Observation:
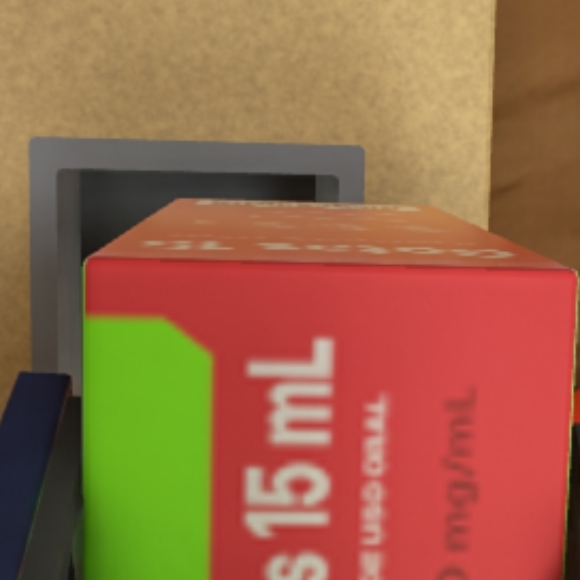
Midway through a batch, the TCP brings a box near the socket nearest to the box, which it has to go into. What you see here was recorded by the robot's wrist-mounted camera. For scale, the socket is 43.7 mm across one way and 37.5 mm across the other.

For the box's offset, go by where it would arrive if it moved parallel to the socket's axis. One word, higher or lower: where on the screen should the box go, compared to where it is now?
higher
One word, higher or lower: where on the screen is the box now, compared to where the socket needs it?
lower
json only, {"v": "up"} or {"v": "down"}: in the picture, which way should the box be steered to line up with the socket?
{"v": "up"}
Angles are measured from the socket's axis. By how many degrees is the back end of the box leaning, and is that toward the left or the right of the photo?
3°, toward the left.
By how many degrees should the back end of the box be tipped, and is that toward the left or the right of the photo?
3°, toward the right.
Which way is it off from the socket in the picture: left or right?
Right
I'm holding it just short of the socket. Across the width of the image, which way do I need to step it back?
To the left.
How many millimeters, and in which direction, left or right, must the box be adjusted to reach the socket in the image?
13 mm, left
